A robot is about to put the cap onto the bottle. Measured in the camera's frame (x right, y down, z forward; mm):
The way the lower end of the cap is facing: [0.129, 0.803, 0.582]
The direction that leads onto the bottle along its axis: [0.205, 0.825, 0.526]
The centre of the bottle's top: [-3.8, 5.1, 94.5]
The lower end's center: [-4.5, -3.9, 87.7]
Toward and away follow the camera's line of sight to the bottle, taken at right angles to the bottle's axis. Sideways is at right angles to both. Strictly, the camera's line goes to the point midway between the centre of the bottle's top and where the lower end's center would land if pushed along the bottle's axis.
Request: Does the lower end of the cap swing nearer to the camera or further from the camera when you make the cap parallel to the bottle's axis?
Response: Nearer
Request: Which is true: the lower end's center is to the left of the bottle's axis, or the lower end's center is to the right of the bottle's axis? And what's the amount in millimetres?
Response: 1.5 mm right
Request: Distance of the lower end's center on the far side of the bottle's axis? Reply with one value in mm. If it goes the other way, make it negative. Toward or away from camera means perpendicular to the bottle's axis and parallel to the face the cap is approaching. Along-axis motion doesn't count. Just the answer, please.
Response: -1.1
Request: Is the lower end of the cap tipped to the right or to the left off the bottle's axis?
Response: Left
